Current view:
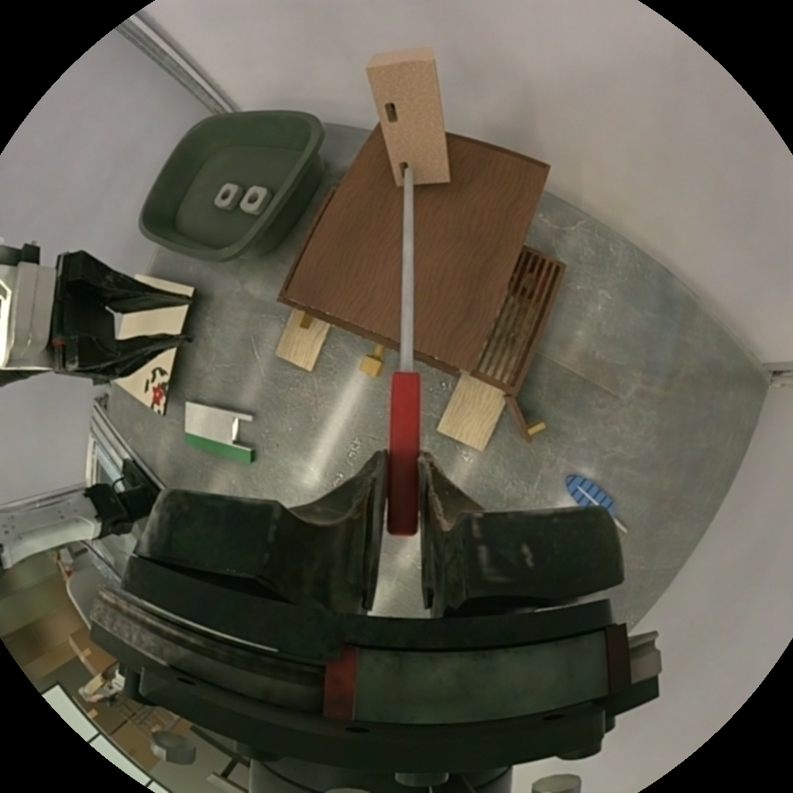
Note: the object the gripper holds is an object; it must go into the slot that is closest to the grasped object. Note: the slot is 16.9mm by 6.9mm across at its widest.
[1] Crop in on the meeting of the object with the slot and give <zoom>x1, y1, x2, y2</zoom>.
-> <zoom>360, 120, 460, 220</zoom>
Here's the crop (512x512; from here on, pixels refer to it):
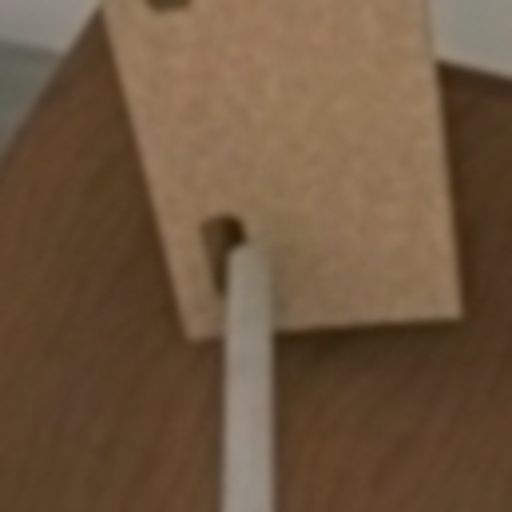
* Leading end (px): (250, 286)
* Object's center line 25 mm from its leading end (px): (249, 380)
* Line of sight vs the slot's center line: 32°
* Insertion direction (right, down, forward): [0.05, -0.95, 0.30]
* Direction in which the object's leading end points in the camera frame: [0.03, -0.96, 0.27]
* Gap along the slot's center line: 12.1 mm
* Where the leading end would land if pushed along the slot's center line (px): (252, 247)
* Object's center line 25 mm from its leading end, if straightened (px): (244, 376)

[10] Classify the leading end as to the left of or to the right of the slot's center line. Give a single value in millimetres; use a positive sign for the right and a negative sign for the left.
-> 3.6

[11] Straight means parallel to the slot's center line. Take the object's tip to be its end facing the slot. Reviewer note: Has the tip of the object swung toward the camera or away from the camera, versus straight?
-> The tip has swung 2° toward the camera.

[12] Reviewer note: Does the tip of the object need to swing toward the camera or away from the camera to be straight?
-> The tip needs to swing 2° away from the camera.

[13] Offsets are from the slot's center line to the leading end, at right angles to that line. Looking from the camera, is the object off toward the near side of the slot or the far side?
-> Near side

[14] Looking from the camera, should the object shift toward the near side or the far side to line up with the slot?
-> Far side

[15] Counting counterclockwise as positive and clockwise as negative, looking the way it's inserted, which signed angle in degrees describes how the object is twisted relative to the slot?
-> -9°

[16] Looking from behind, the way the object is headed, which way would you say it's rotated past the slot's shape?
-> Clockwise.

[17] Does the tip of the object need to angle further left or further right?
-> Further right

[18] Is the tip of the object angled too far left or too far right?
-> Too far left
